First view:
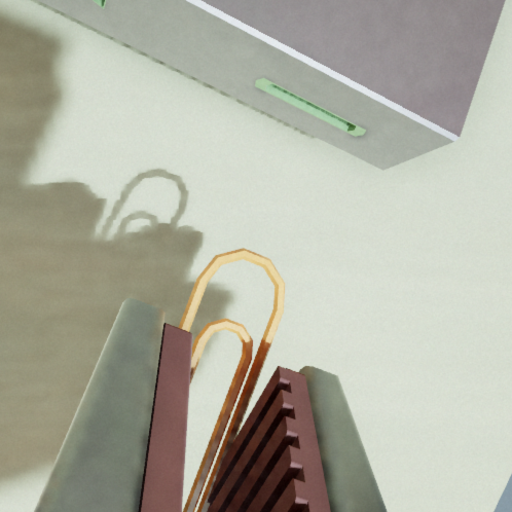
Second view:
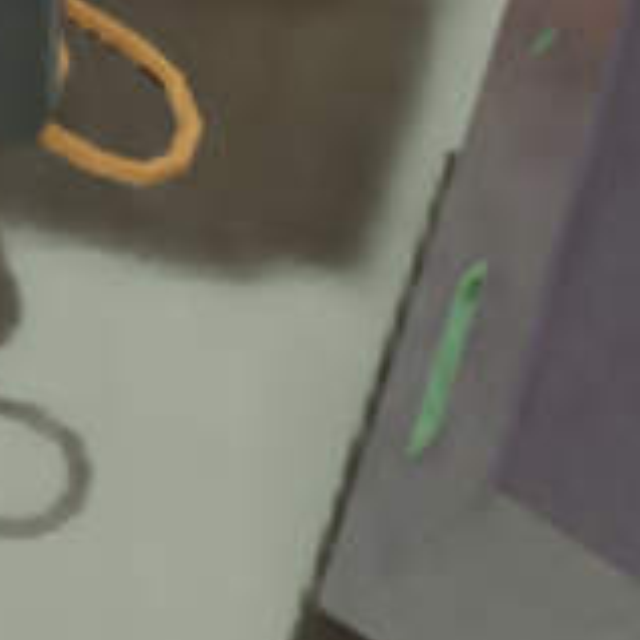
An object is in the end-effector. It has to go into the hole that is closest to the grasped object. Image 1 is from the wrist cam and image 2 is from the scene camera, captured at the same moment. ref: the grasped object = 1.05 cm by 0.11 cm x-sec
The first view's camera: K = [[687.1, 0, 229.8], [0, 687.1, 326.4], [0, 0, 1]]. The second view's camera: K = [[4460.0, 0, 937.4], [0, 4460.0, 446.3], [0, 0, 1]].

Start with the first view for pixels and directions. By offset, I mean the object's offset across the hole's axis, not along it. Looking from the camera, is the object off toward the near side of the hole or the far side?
Near side
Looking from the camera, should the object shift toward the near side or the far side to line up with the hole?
Far side
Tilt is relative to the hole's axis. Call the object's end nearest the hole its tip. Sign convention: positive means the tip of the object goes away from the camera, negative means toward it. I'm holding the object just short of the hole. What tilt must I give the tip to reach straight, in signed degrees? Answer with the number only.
4.6
